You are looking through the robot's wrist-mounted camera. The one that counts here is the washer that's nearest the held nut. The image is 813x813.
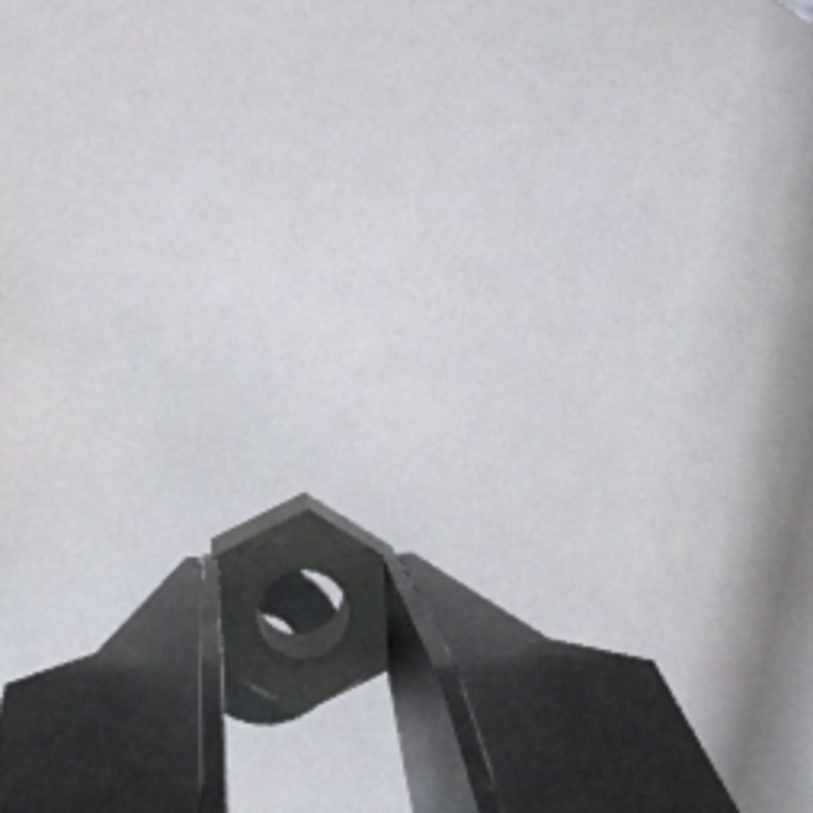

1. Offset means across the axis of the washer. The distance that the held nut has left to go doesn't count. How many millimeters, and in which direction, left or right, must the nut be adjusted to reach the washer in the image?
2.5 mm, left
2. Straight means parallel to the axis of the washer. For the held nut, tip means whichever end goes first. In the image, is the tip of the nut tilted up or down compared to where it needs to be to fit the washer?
up
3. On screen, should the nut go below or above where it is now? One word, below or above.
below
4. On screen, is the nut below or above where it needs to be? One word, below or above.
above
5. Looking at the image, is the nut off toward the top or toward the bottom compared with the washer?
It's off toward the top of the image.
